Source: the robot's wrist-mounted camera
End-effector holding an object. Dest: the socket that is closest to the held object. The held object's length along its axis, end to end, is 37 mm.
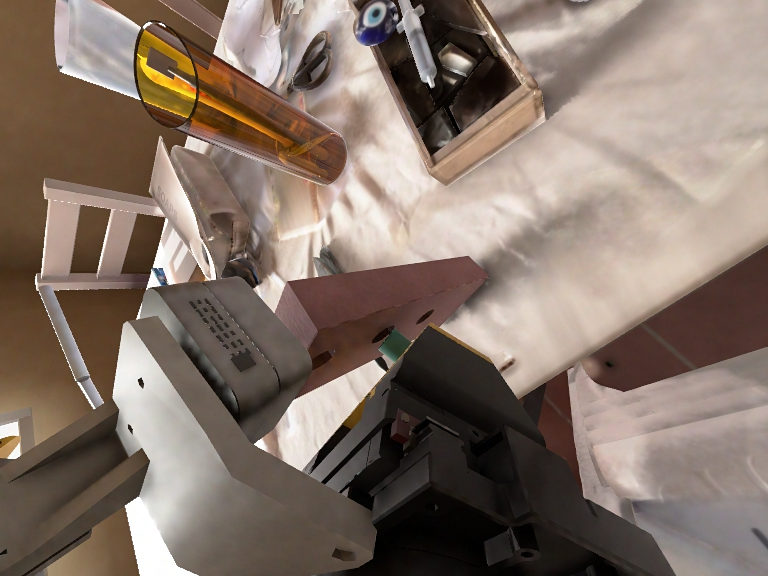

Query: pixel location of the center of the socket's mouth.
(383, 334)

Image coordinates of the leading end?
(386, 338)

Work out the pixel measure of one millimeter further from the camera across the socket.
0.4

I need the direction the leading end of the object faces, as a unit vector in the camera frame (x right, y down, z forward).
[-0.78, -0.61, 0.11]

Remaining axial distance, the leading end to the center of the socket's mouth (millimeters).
5.6 mm

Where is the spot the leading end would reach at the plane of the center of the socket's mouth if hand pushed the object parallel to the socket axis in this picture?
(380, 330)

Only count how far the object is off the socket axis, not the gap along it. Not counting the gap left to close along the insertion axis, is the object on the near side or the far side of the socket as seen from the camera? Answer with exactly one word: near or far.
near

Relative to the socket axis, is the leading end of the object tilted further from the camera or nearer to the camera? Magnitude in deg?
14 deg nearer

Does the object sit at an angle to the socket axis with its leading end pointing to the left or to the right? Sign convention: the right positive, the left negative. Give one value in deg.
-15

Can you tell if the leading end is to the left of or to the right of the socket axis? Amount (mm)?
0.1 mm left
